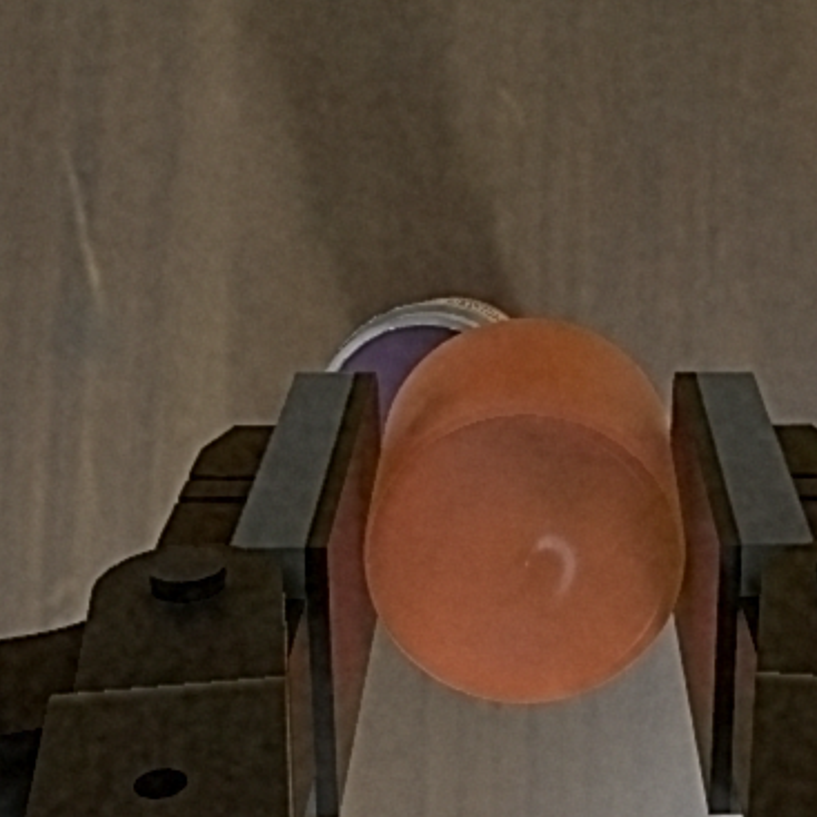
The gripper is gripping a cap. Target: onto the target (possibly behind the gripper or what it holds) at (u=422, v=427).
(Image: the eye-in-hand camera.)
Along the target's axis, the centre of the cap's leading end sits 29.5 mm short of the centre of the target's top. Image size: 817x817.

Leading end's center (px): (527, 455)
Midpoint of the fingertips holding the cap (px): (526, 503)
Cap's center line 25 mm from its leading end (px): (524, 564)
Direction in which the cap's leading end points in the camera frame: [-0.04, -0.29, 0.96]
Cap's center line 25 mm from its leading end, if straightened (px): (527, 486)
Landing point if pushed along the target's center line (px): (527, 429)
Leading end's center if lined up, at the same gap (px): (404, 453)

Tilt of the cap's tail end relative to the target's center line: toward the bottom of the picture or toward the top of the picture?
Down

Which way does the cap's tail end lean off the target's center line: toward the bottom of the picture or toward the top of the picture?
Down

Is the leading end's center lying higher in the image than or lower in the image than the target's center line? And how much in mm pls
Lower, 0.3 mm
